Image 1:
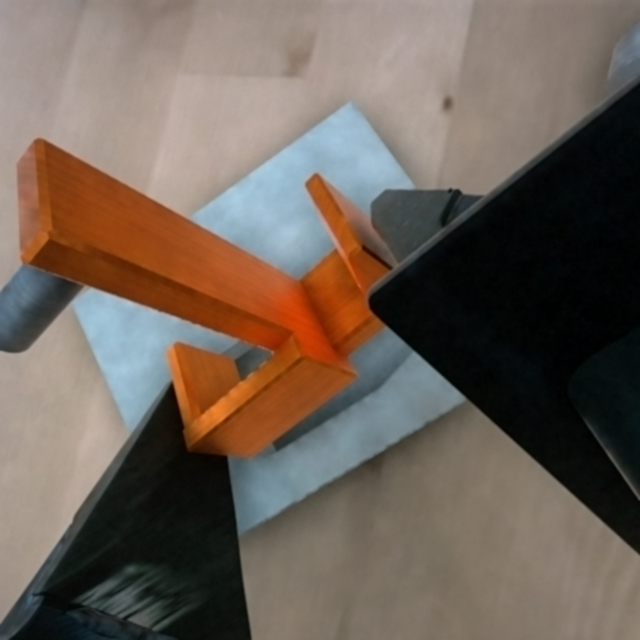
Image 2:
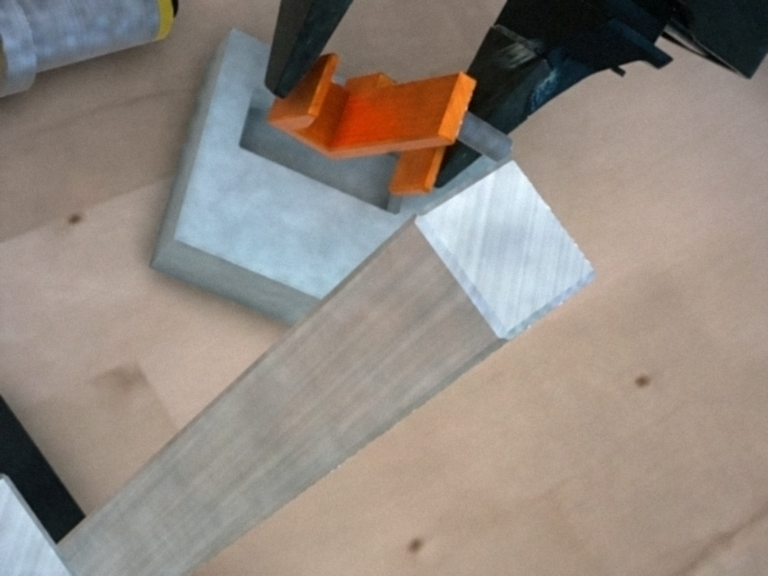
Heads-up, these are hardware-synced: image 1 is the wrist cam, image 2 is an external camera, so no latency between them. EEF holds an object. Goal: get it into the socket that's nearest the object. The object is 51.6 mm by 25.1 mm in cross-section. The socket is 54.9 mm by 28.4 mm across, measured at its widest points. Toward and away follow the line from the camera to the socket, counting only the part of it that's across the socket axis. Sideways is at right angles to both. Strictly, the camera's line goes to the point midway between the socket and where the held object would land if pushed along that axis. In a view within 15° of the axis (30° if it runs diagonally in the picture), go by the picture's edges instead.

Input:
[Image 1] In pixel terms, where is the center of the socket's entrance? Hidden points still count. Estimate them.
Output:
(328, 349)
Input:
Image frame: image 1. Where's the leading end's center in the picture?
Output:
(315, 345)
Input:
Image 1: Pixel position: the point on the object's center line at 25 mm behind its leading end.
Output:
(231, 311)
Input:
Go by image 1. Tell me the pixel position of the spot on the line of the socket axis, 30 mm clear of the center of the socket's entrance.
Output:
(289, 333)
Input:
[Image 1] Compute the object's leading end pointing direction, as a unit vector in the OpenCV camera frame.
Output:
[0.58, 0.28, 0.76]
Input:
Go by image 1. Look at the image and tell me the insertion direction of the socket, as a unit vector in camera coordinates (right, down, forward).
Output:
[0.25, 0.15, 0.96]
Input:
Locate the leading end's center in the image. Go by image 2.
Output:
(347, 123)
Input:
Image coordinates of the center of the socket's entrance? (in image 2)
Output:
(328, 144)
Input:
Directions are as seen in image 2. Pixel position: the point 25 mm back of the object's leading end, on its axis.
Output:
(394, 115)
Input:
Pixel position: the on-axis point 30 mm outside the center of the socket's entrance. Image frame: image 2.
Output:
(372, 97)
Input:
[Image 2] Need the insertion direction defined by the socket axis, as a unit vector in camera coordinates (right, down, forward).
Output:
[-0.45, 0.40, 0.80]
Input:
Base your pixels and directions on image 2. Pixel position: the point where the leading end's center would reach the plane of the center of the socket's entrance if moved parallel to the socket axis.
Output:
(328, 143)
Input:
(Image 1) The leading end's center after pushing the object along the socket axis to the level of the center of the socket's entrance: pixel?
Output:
(329, 351)
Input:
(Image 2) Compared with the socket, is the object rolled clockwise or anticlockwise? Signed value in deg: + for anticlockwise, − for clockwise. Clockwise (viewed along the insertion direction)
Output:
0.6
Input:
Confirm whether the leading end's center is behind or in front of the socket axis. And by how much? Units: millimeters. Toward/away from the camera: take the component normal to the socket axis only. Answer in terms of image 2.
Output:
behind, 0.5 mm
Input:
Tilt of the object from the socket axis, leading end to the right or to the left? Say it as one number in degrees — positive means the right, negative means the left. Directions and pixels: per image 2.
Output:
-20.0
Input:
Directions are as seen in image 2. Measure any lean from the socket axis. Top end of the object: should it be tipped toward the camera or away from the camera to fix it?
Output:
away
